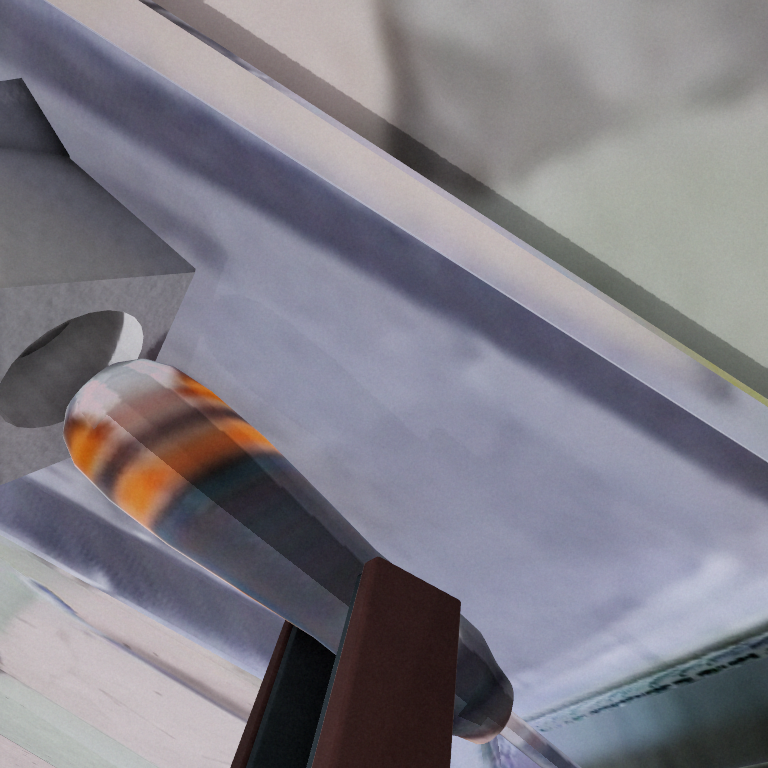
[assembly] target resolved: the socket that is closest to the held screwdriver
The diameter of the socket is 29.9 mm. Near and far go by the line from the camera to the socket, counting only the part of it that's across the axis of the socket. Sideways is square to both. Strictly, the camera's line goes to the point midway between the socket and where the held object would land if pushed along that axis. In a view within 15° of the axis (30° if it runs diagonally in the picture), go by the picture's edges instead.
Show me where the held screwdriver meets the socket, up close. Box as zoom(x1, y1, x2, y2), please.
zoom(0, 270, 440, 710)
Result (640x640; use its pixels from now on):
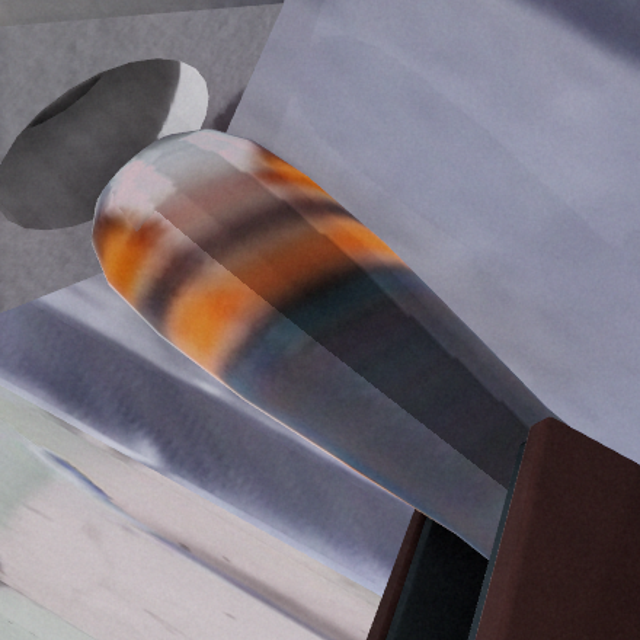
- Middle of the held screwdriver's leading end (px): (132, 167)
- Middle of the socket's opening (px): (112, 146)
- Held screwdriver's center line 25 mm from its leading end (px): (277, 285)
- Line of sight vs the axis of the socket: 58°
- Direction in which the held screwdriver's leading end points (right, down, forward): [-0.75, -0.66, -0.11]
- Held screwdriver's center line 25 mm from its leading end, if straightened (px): (259, 291)
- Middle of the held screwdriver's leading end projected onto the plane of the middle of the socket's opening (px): (112, 147)

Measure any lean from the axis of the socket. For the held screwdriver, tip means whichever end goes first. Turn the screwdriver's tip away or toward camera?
away

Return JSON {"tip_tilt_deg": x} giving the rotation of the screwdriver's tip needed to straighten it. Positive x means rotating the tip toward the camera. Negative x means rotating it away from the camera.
{"tip_tilt_deg": -15}
